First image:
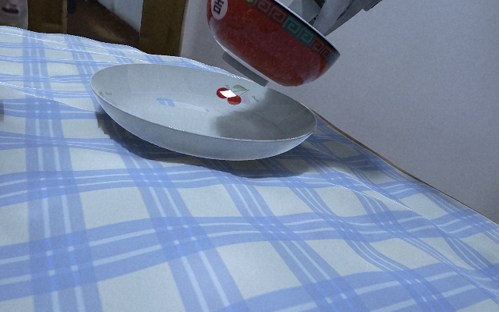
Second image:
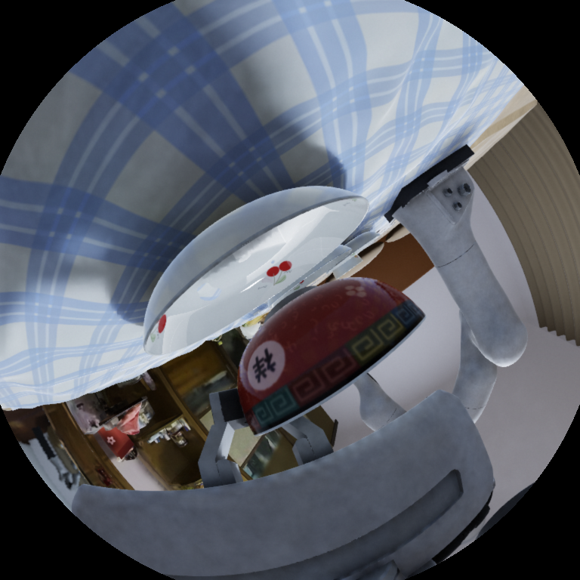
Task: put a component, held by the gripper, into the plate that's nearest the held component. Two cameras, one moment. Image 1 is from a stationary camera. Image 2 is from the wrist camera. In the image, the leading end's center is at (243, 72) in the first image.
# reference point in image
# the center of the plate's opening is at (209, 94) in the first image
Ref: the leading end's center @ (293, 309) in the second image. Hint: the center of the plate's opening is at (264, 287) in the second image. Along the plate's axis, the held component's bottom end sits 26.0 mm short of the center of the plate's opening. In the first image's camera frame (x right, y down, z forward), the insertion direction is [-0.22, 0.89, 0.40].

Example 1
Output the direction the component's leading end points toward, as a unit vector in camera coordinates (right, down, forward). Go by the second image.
[-0.52, -0.73, 0.45]

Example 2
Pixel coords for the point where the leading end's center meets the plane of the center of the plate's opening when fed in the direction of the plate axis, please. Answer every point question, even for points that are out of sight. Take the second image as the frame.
(270, 275)

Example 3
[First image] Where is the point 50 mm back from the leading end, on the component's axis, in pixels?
(278, 18)

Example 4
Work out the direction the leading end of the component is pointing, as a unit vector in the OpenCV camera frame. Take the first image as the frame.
[-0.56, 0.79, 0.26]

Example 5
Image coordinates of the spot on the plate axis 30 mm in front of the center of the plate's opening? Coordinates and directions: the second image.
(286, 320)

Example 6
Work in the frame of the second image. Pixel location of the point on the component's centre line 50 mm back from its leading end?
(339, 375)

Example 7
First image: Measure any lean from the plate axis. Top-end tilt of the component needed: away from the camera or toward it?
The top end needs tilting 5° toward the camera.

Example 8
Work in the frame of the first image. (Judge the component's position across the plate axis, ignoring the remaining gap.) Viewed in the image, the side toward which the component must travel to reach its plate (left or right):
Left

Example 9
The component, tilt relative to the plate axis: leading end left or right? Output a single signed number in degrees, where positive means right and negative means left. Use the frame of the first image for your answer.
-22

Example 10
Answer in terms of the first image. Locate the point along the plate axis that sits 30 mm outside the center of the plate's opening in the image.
(216, 59)

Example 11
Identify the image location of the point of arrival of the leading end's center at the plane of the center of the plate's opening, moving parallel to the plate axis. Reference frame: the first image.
(237, 101)

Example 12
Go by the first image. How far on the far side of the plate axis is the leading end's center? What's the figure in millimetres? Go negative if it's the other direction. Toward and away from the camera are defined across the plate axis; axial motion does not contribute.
-4.1

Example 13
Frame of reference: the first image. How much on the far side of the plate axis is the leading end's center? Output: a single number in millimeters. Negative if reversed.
-4.1
